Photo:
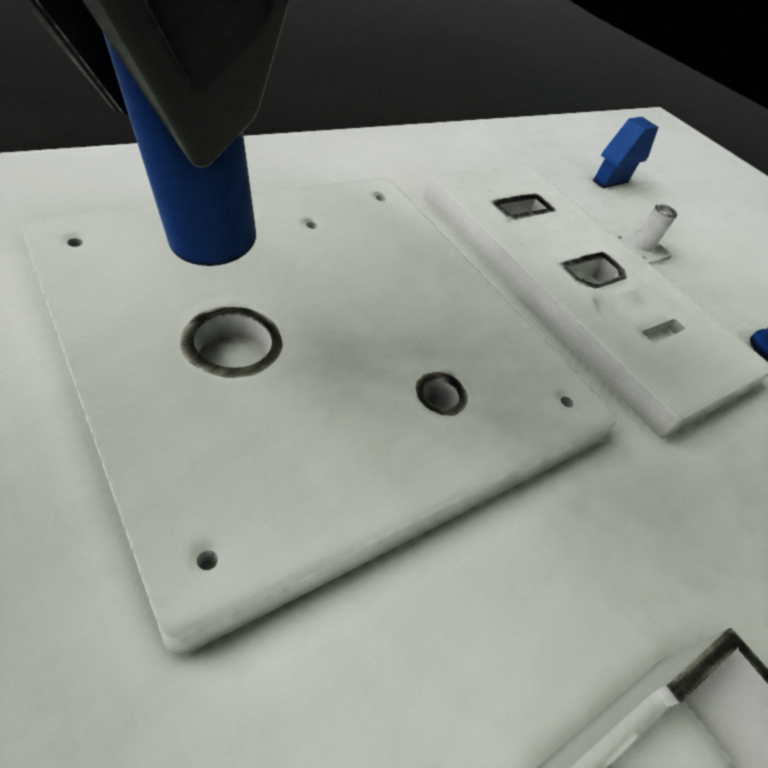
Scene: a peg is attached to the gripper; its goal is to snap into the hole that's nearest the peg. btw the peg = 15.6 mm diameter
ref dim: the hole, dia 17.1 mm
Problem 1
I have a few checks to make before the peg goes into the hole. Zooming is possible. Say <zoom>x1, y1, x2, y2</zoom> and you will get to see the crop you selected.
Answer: <zoom>0, 60, 410, 470</zoom>
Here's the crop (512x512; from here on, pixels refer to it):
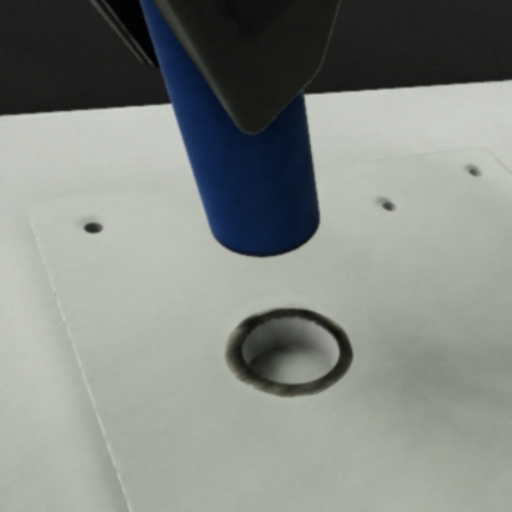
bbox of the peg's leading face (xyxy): [210, 185, 320, 259]

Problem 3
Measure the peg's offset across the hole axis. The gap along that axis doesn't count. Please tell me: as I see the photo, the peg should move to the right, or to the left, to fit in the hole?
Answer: To the right
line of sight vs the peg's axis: 49 degrees
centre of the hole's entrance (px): (291, 348)

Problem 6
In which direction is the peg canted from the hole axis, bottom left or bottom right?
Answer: right
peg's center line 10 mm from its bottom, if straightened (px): (264, 159)
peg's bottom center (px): (266, 221)
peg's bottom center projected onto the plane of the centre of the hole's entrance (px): (269, 359)
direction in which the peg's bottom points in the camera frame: [-0.09, 0.55, 0.83]

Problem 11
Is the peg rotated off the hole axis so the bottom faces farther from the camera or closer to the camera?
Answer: farther

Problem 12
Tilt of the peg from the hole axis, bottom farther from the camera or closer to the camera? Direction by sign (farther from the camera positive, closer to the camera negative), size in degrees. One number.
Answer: +6
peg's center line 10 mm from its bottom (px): (253, 164)
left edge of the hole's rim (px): (241, 347)
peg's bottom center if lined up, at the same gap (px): (293, 211)

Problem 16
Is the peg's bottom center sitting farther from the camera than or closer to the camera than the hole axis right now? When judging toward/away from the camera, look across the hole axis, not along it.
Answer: closer

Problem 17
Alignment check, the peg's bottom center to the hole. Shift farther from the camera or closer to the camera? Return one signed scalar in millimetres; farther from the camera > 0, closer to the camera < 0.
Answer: +2.8
